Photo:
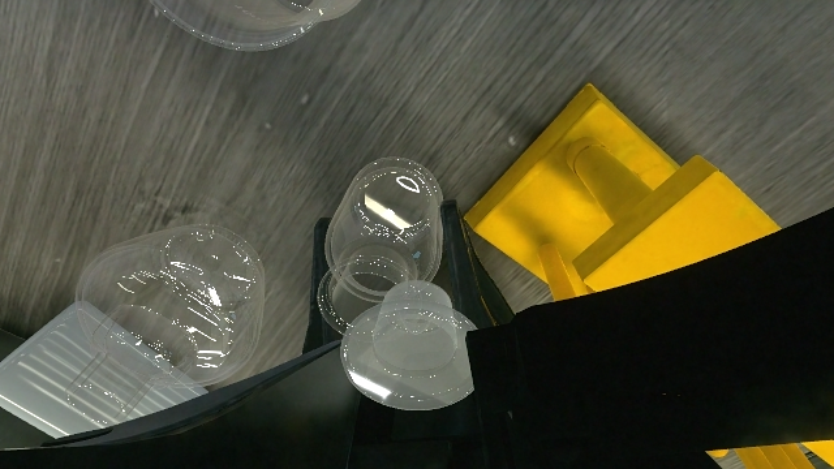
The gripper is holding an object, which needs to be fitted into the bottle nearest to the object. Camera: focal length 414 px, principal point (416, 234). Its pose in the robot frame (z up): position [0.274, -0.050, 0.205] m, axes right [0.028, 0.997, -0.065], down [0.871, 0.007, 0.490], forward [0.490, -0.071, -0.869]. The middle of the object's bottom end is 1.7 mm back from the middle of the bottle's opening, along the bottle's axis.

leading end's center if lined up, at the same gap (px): (367, 308)
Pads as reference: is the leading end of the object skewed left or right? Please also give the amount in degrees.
0 degrees
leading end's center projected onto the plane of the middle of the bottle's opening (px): (417, 304)
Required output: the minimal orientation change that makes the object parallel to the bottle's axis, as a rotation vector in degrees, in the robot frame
[1, -1, 0]
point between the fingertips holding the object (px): (413, 327)
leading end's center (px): (417, 307)
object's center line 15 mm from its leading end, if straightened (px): (413, 343)
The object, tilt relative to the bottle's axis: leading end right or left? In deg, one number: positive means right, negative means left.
-1
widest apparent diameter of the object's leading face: 70 px
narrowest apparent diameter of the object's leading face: 54 px
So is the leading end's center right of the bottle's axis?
yes
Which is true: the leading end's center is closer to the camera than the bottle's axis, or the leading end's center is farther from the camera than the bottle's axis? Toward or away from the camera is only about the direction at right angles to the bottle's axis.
closer
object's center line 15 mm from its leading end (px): (414, 343)
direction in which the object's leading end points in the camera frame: [0.05, -0.50, 0.86]
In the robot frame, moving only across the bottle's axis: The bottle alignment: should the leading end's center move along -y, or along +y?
-y
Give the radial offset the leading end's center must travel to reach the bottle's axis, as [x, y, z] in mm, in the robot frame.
[0.8, -15.4, 0.0]
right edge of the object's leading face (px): (451, 313)
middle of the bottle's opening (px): (368, 305)
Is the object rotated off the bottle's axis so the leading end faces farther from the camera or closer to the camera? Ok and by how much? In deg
1 degree closer
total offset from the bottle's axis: 15 mm
